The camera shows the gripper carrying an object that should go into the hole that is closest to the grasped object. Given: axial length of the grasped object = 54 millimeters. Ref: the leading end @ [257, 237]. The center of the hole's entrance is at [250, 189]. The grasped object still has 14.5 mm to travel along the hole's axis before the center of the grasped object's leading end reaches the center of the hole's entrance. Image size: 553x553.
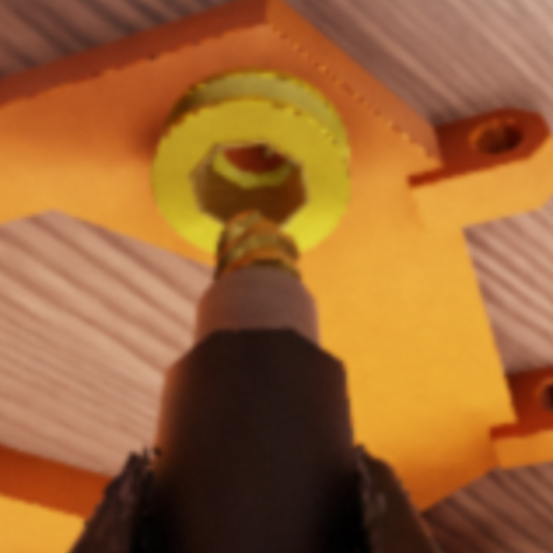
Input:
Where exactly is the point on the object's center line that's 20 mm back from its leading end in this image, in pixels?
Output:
[257, 339]
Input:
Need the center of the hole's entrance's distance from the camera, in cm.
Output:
12.1 cm
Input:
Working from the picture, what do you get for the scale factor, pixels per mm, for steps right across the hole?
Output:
5.9
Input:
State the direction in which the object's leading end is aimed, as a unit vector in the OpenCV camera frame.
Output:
[-0.02, -0.52, 0.85]
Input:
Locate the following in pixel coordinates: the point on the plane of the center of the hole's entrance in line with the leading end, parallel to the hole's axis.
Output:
[262, 179]
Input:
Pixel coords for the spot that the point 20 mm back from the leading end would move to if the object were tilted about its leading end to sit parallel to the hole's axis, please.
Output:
[248, 343]
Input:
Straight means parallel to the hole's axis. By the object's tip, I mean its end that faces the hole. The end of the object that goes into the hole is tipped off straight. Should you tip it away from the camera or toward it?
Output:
toward
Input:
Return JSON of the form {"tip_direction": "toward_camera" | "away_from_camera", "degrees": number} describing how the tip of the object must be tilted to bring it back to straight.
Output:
{"tip_direction": "toward_camera", "degrees": 2.4}
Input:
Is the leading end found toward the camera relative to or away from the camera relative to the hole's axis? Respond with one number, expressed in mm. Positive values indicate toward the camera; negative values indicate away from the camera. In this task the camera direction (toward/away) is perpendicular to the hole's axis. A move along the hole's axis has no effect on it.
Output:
2
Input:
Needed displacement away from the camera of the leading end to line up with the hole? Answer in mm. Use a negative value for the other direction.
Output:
2
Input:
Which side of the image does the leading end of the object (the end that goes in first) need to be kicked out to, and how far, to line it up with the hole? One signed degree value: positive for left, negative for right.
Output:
-3.1°
